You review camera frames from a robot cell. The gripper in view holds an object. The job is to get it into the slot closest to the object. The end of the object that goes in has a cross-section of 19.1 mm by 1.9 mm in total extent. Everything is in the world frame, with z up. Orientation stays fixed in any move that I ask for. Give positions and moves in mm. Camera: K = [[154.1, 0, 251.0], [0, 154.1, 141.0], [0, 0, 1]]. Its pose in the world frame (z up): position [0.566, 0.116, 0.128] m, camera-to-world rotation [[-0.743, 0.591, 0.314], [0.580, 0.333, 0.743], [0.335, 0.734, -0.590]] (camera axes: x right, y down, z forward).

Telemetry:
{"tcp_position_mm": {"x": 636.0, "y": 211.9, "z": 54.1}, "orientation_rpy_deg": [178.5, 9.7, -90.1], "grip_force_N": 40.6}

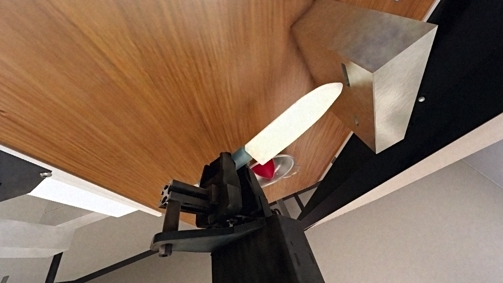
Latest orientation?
[178.5, 9.7, -90.1]
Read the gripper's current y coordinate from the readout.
211.9
